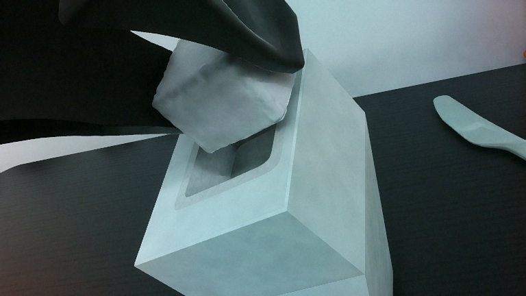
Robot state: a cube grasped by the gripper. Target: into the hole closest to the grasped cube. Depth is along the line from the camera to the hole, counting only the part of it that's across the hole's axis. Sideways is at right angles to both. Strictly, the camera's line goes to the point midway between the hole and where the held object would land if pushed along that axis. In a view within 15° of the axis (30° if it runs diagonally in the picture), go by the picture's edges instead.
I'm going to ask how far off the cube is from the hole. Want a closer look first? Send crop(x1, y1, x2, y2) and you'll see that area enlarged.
crop(170, 0, 460, 290)
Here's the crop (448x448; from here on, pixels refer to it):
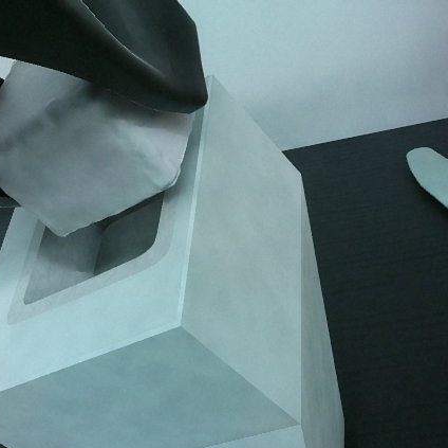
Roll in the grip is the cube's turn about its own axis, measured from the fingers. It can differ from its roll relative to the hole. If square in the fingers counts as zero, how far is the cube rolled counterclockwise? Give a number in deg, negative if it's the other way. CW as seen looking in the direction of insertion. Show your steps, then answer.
Across its leading end, its midline runs from (80, 187) to (198, 127)
Square in the fingers, that would run from (80, 189) to (199, 125)
So it's rolled about 1° clockwise
Answer: -1
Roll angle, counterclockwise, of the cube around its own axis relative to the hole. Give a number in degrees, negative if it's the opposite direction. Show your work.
Across its leading end, its midline runs from (80, 187) to (198, 127)
Matched to the hole, that would run from (79, 191) to (199, 123)
So it's rolled about 3° clockwise
Answer: -3
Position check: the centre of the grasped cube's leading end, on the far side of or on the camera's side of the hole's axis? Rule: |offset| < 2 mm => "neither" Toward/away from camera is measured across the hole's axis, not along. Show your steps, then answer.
Leading end at (135, 159), hole at (99, 213)
Gap along the axis ≈ 2.2 mm
Pushed straight in, it lands at (142, 165)
Its miss has a component of 0.2 px towards the camera
Scale that way ≈ 2.19 px/mm
Offset = 0.2 / 2.19 = 0.1 mm
Answer: neither
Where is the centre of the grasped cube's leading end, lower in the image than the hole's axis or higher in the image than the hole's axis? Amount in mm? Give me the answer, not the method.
13.4 mm higher
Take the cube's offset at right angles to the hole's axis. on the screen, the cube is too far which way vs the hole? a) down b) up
b
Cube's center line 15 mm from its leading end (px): (85, 112)
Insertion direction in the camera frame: [0.65, 0.57, 0.51]
